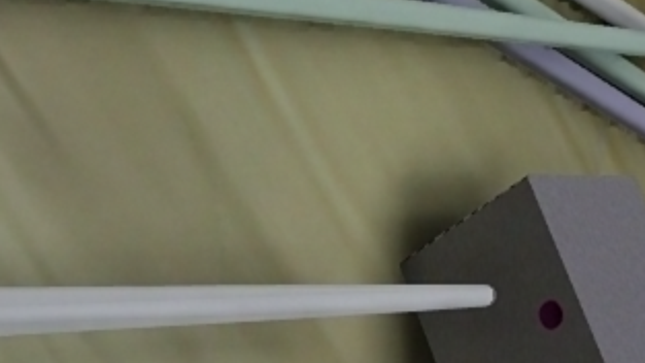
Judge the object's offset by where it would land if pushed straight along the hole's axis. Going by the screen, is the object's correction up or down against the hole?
The correction is down on the screen.
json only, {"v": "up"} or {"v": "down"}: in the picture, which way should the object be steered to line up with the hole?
{"v": "down"}
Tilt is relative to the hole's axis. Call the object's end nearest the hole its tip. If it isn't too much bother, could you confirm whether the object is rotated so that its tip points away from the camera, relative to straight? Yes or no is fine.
Yes
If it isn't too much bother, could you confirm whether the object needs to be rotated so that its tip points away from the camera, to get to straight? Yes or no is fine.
No
